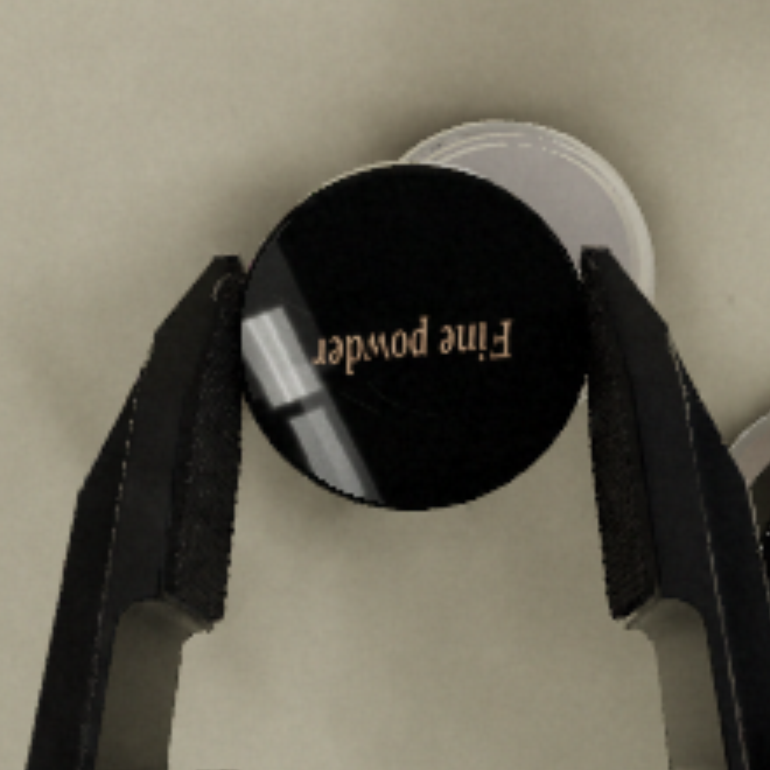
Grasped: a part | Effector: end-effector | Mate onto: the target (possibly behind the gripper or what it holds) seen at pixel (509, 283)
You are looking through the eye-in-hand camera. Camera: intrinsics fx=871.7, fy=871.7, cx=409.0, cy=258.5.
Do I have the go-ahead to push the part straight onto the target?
No. Shift the part 16.2 mm right and 5.6 mm toward the top of the picture. Then push it straight on.
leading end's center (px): [411, 325]
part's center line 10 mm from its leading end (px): [412, 341]
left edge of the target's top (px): [361, 283]
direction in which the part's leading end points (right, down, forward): [-0.01, -0.16, 0.99]
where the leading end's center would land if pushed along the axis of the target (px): [410, 317]
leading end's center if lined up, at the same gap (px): [514, 290]
